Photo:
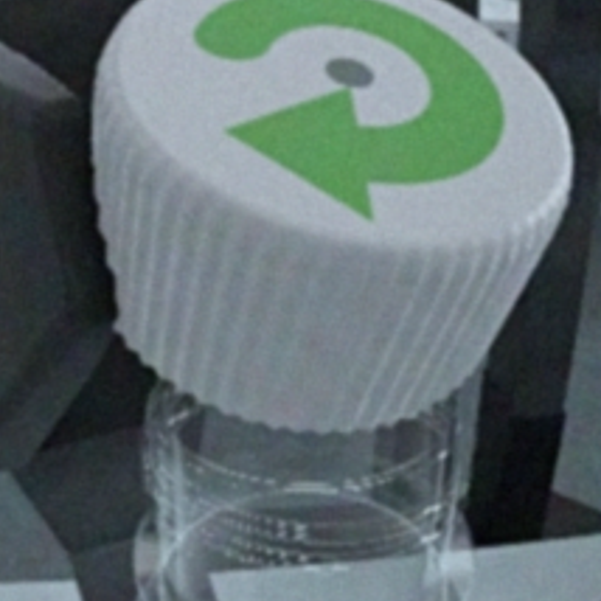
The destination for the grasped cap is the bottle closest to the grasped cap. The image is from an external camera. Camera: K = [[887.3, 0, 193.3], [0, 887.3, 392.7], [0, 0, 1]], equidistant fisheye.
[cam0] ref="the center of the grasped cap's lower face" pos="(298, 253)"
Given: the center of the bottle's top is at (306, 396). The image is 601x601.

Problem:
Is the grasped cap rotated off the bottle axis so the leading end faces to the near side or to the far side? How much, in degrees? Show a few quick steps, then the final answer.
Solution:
If it were straight, the grasped cap would be seen about 68° from end-on
It's seen about 44° from end-on
Its upper end leans 68 - 44 = 24° to the near side, so its leading end points to the far side
=> far side, 24 deg

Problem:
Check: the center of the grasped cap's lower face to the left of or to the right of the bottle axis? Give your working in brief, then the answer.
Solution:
Leading end at (298, 253), bottle at (306, 396)
Gap along the axis ≈ 13.9 mm
Pushed straight on, it lands at (298, 409)
Its miss has a component of 8.1 px left
Scale that way ≈ 11.89 px/mm
Offset = 8.1 / 11.89 = 0.7 mm
=> left

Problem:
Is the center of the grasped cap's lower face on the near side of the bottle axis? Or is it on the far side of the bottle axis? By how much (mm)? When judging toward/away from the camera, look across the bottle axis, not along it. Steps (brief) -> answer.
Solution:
Leading end at (298, 253), bottle at (306, 396)
Gap along the axis ≈ 13.9 mm
Pushed straight on, it lands at (298, 409)
Its miss has a component of 13.4 px to the near side
Scale that way ≈ 6.29 px/mm
Offset = 13.4 / 6.29 = 2.1 mm
=> near side, 2.1 mm

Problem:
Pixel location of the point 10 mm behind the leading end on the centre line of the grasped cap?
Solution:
(326, 155)

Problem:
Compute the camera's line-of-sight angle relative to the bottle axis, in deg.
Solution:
59 deg

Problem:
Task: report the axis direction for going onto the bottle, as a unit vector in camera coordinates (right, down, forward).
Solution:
[0.06, 0.85, 0.52]
